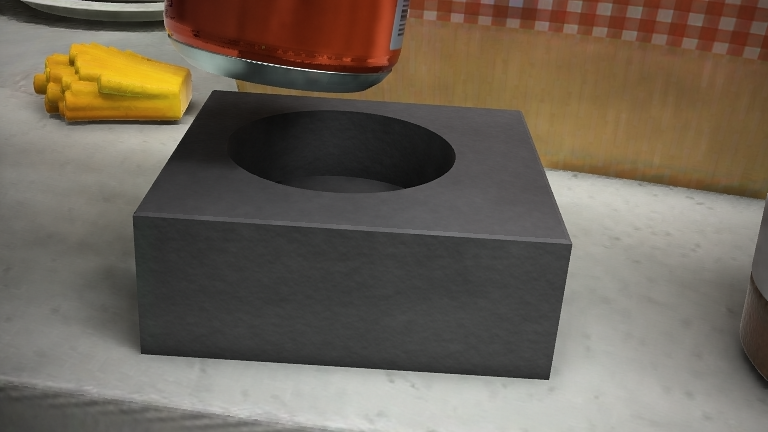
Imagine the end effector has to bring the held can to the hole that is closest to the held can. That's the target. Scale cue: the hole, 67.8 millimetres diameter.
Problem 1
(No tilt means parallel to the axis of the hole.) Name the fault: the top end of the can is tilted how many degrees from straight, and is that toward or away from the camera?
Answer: 8 degrees away from the camera
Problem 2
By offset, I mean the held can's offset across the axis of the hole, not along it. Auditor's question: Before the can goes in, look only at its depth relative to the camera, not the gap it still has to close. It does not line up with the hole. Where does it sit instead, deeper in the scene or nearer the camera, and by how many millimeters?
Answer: Nearer the camera, 2.1 mm
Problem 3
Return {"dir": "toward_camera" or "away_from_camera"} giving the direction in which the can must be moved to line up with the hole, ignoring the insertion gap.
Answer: {"dir": "away_from_camera"}
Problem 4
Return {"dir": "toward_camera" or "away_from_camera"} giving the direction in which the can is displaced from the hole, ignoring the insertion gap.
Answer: {"dir": "toward_camera"}
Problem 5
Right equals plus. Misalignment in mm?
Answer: -18.7 mm
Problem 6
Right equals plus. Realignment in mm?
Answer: 18.7 mm
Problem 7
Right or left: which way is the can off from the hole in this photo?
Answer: It's off to the left.
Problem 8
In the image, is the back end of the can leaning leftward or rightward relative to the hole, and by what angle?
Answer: Rightward, 6°
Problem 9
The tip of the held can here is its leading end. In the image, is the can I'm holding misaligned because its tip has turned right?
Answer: No
